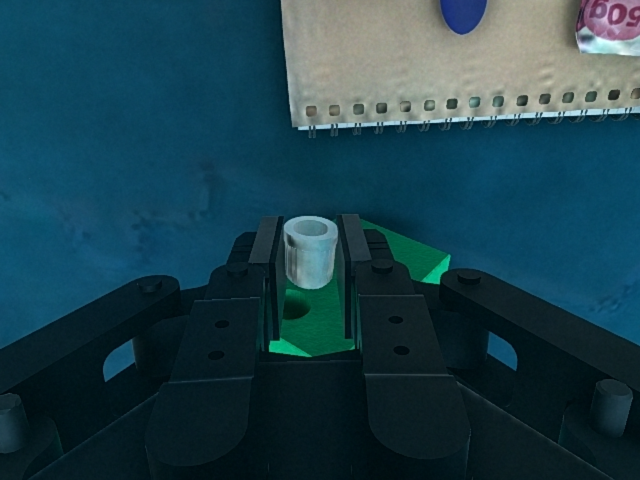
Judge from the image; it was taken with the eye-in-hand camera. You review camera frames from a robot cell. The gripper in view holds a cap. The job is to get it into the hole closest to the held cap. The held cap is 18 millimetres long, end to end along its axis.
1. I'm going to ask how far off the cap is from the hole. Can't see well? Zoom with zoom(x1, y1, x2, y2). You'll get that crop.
zoom(210, 180, 430, 400)
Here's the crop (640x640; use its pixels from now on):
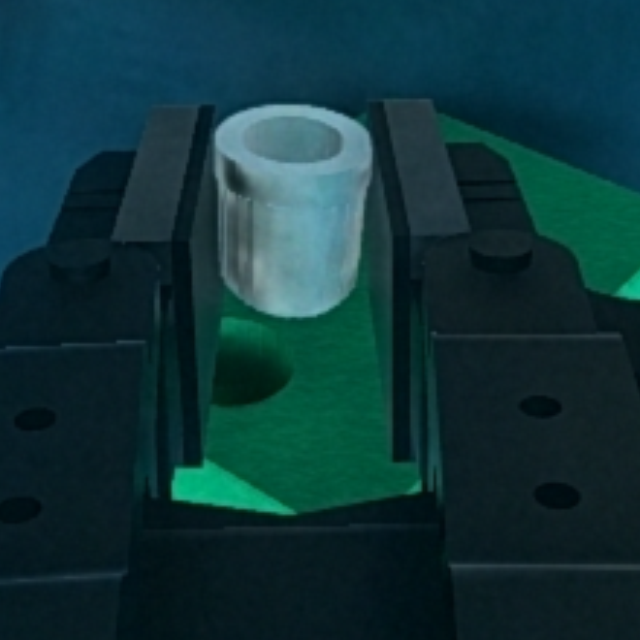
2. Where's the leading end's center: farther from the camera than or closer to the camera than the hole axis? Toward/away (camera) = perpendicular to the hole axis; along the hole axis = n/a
Closer
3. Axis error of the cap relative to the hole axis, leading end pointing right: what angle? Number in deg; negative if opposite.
-1
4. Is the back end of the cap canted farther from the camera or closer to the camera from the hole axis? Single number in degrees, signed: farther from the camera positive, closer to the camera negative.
4
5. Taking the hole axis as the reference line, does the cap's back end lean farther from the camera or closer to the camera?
Farther
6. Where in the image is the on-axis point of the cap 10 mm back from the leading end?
(292,206)
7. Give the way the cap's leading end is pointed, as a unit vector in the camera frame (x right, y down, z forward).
[-0.05, 0.88, 0.48]
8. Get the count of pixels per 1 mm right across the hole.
8.6
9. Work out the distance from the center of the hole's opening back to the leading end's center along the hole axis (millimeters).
17
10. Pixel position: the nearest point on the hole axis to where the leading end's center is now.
(227,239)
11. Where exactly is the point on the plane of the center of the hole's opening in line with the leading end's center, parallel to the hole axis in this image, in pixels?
(284,411)
